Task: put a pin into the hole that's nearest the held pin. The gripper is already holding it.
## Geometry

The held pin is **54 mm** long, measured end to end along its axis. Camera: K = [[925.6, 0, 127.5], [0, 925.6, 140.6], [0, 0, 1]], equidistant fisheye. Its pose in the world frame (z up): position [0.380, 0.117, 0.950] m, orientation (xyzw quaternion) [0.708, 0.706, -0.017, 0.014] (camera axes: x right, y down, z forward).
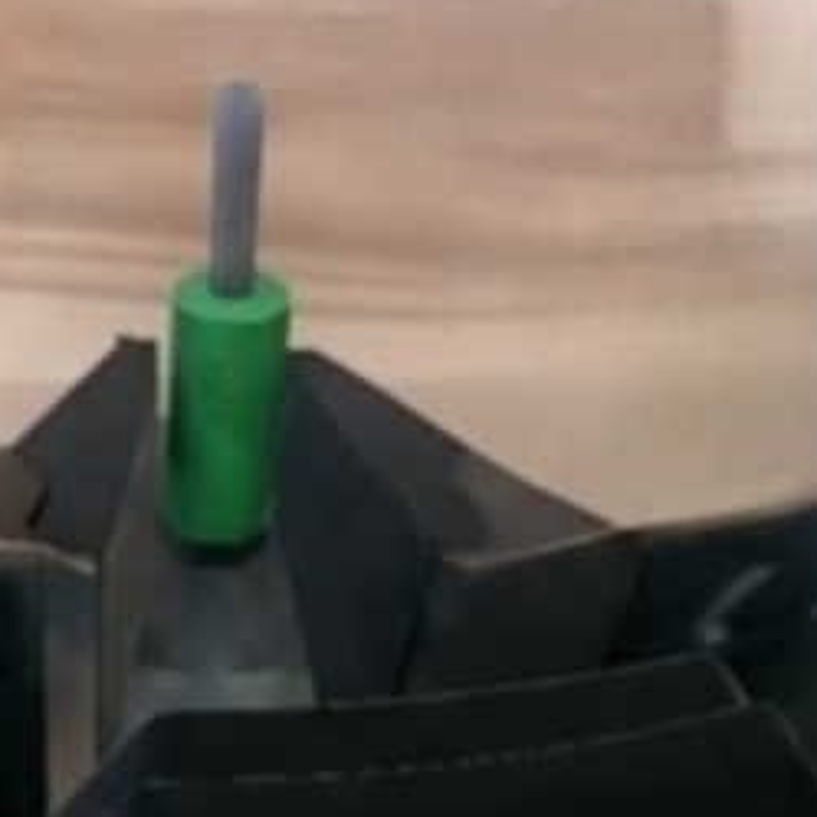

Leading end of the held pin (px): (217, 509)
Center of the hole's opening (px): (216, 526)
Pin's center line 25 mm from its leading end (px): (228, 336)
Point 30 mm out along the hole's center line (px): (225, 347)
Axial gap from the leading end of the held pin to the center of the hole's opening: 0.64 cm
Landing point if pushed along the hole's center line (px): (214, 542)
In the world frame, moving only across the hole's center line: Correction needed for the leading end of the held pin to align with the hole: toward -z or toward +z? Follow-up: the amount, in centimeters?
0.25 cm -z
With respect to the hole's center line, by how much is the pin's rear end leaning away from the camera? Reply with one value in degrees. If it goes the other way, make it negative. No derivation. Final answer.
6.9
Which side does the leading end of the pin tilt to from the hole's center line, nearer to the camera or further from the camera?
Nearer
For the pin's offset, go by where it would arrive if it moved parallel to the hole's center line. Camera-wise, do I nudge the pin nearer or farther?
farther
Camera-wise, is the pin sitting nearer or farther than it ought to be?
nearer
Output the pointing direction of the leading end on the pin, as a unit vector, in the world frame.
[0.95, -0.02, -0.31]
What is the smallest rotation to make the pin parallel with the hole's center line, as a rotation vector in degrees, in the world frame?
[1, 7, 1]
